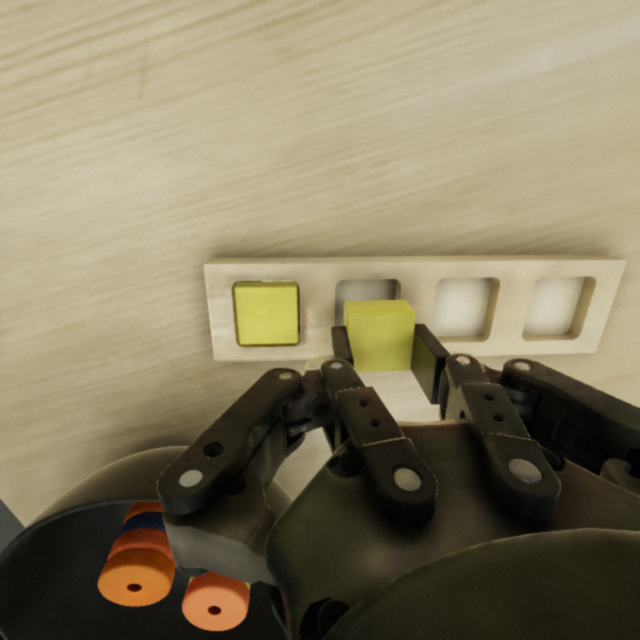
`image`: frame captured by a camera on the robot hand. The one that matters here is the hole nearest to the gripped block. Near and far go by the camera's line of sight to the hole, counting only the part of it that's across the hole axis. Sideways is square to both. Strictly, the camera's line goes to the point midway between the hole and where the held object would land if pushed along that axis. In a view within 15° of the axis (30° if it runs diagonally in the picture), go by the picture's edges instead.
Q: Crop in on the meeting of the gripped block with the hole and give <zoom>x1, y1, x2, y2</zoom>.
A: <zoom>300, 260, 440, 400</zoom>
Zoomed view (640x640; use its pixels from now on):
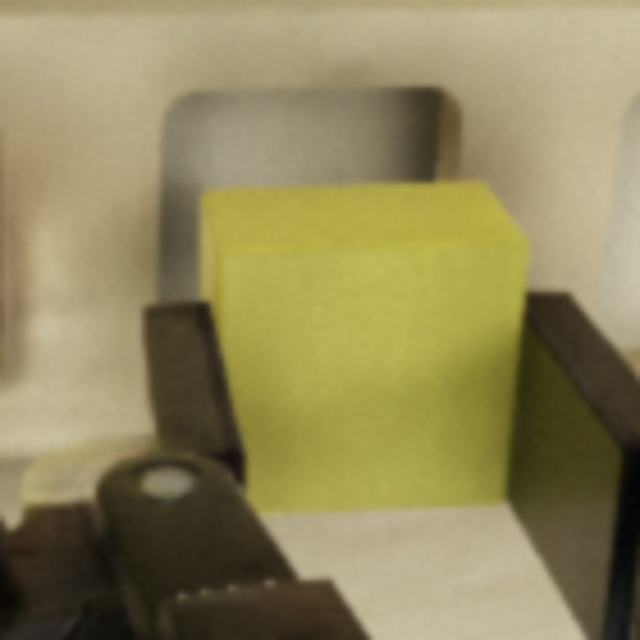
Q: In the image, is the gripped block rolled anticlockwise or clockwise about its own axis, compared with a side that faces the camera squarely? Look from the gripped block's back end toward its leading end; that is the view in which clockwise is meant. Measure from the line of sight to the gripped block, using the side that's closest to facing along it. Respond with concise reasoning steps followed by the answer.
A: Across its leading end, its midline runs from (198, 316) to (475, 306)
Square to the camera, that would run from (208, 364) to (468, 257)
So it's rolled about 23° clockwise
=> Clockwise
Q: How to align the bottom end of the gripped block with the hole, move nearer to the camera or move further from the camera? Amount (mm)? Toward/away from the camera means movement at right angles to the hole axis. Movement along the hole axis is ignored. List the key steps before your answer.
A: Leading end at (337, 311), hole at (306, 243)
Gap along the axis ≈ 7.8 mm
Pushed straight in, it lands at (323, 284)
Its miss has a component of 44.3 px further from the camera
Scale that way ≈ 7.99 px/mm
Offset = 44.3 / 7.99 = 5.5 mm
=> Nearer, 5.5 mm
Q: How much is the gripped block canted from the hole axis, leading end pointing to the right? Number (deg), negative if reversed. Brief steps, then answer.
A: Leading end at (337, 311)
10 mm back along its center line: (354, 351)
If it were straight, that would be at (356, 349)
The difference has a component of 2.6 px to the left
At about 9.64 px/mm, that's 2.6 / 9.64 = 0.3 mm
Its back end leans asin(0.3 / 10) = 2° that way, so its leading end points to the right
=> 2
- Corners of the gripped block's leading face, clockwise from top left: (199, 186), (485, 177), (465, 427), (197, 438)
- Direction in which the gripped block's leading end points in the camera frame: [-0.04, -0.40, 0.92]
